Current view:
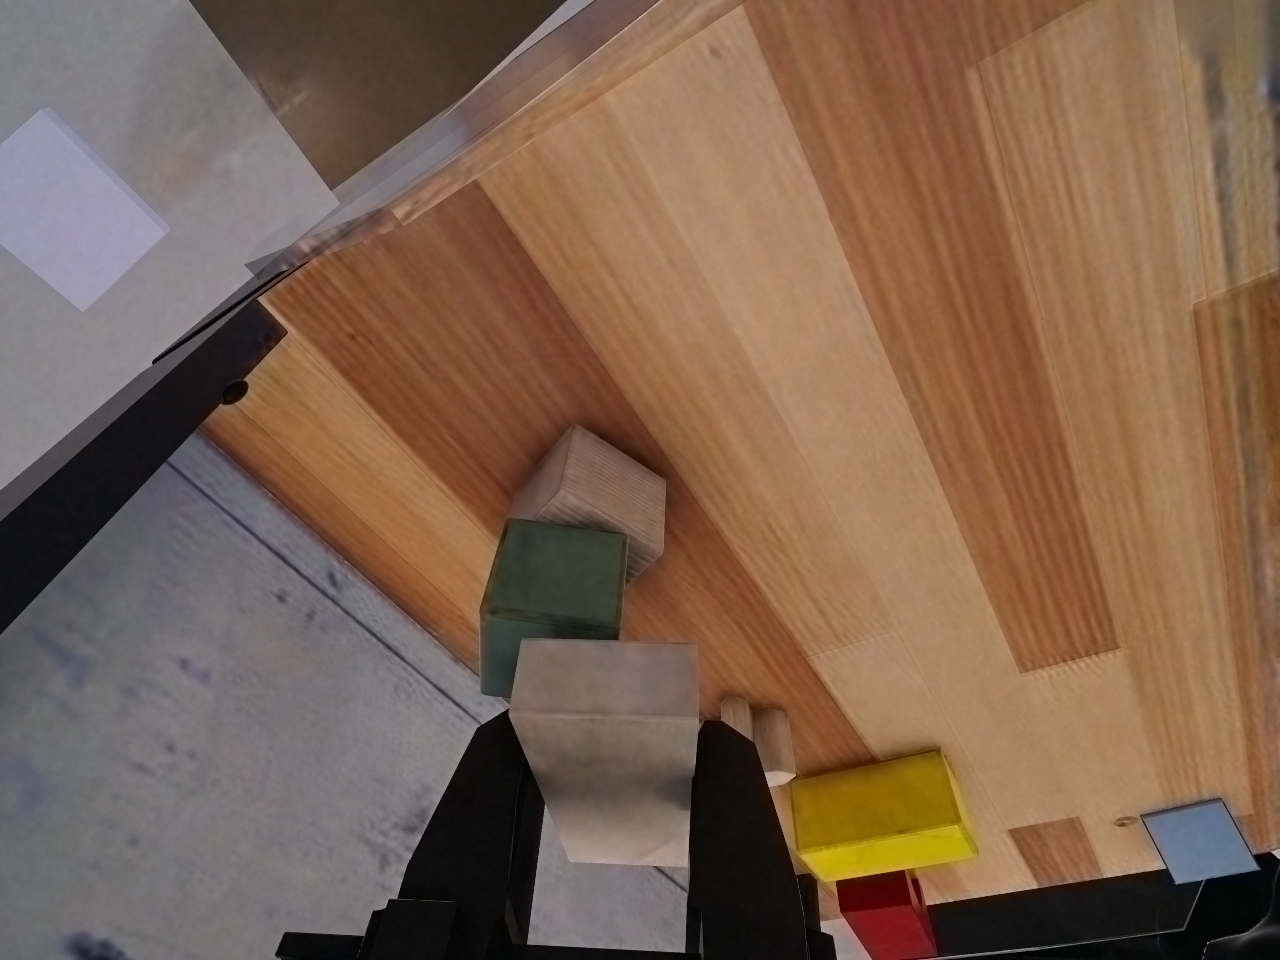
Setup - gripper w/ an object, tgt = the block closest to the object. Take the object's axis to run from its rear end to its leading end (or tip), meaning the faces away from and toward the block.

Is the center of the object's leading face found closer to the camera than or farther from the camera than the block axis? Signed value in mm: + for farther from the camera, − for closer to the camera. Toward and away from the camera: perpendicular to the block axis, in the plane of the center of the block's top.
12
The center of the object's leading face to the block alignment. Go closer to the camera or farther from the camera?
closer
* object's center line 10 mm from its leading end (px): (619, 789)
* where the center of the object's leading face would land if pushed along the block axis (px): (625, 706)
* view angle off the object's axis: 69°
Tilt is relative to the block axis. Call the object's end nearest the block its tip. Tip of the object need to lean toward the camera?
No
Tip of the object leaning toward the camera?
Yes
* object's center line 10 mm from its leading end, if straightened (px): (618, 786)
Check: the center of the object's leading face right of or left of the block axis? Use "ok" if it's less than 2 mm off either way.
right
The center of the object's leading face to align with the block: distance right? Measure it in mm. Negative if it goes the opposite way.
-18
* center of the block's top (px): (545, 665)
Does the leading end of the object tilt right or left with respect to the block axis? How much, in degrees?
left, 1°
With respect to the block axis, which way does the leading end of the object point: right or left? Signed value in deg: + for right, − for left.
-1
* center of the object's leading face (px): (622, 741)
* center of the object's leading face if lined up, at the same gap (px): (539, 700)
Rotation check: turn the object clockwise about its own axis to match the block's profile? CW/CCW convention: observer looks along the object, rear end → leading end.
yes
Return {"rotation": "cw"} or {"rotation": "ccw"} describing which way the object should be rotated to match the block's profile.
{"rotation": "cw"}
